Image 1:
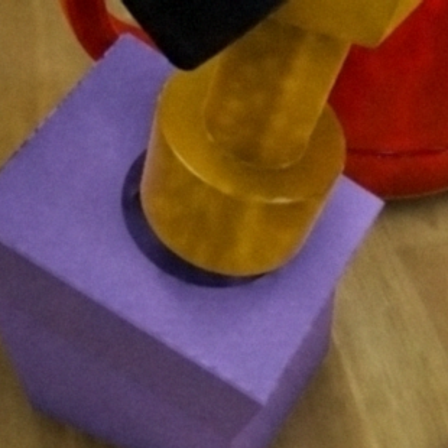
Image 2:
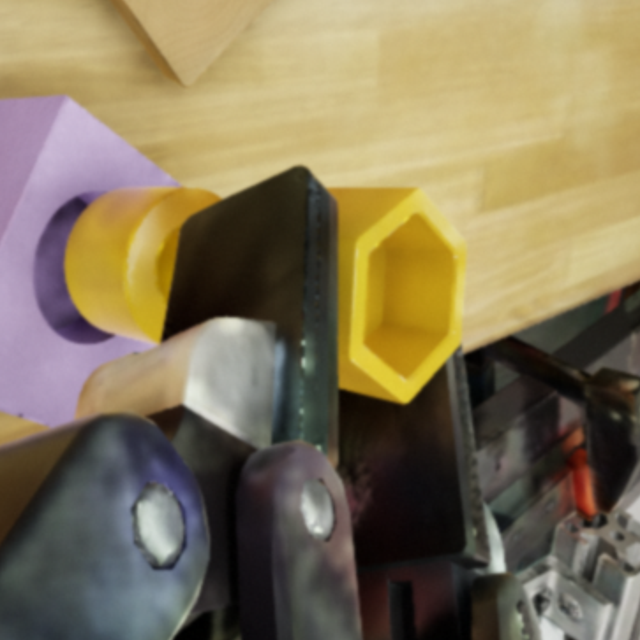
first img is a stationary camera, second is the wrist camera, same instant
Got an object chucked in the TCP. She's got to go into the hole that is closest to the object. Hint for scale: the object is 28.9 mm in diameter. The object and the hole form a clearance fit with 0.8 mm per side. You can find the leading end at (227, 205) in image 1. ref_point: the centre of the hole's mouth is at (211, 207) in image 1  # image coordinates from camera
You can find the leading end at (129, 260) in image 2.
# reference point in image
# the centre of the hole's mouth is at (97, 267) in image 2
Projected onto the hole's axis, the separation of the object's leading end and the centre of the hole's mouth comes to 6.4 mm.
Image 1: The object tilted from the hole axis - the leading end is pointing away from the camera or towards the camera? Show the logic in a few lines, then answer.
If it were straight, the object would be seen about 30° from end-on
It's seen about 39° from end-on
Its back end leans 39 - 30 = 9° away from the camera, so its leading end points towards the camera
So: towards

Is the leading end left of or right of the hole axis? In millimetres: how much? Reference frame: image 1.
right, 2.4 mm

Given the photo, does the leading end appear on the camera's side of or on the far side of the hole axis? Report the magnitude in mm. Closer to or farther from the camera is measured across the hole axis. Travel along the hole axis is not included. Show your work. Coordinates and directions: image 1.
Image 1: leading end at (227, 205), hole at (211, 207)
Image 2: leading end at (129, 260), hole at (97, 267)
Let g be the gap along the axis, d the offset away from image 1's camera, and s the offset to the right in image 1
s ≈ 2.4 mm
In image 1 it looks 1.4 mm out along the axis: 0.49 g + 0.87 d - 0.01 s = 1.4
In image 2 it looks 5.8 mm out along the axis: 0.66 g - 0.75 d + 0.05 s = 5.8
Solving: g = 6.4 mm, d = -2.0 mm
So: camera's side, 2.0 mm
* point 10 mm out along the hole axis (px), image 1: (221, 179)
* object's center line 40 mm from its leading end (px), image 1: (294, 15)
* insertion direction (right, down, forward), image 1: [-0.31, 0.31, 0.90]
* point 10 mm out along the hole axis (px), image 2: (132, 272)
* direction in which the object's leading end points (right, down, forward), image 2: [-0.68, -0.06, 0.73]
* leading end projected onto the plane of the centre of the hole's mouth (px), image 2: (107, 257)
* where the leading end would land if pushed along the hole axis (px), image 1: (220, 222)
